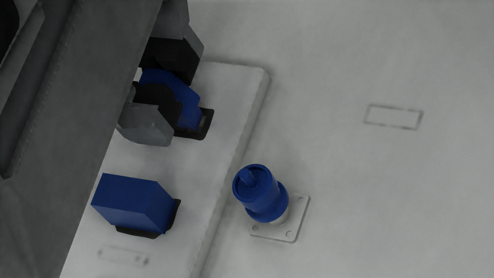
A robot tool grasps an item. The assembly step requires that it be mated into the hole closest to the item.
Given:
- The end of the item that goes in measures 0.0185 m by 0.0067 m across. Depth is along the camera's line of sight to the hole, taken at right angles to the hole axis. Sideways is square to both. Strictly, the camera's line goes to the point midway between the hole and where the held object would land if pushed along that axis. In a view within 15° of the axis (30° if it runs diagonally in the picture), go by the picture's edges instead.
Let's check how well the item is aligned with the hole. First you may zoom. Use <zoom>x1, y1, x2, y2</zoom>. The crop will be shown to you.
<zoom>110, 70, 230, 190</zoom>
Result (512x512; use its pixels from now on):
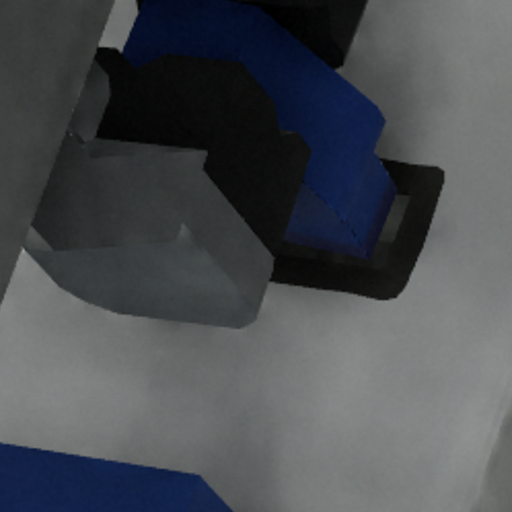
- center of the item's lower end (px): (283, 202)
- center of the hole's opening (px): (296, 215)
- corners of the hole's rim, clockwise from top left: (210, 161), (414, 191), (383, 271), (179, 240)
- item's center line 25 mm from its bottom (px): (188, 52)
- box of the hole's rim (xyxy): [179, 161, 414, 271]
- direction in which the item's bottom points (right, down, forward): [0.25, 0.45, 0.86]
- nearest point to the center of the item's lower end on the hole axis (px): (281, 197)
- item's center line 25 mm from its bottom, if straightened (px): (159, 49)
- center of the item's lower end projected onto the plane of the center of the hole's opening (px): (298, 220)
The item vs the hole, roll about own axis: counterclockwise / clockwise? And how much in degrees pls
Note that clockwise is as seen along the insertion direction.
clockwise, 1.3 degrees
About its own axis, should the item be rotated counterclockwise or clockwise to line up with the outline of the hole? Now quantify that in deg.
counterclockwise, 1.3 degrees
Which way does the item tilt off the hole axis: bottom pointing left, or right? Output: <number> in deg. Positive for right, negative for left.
-3.6
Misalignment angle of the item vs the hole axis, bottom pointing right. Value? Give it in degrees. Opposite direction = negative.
-3.6
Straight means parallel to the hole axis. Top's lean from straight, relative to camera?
4.5° toward the camera.
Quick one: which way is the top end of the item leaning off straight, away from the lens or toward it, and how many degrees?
Toward the lens, 4.5°
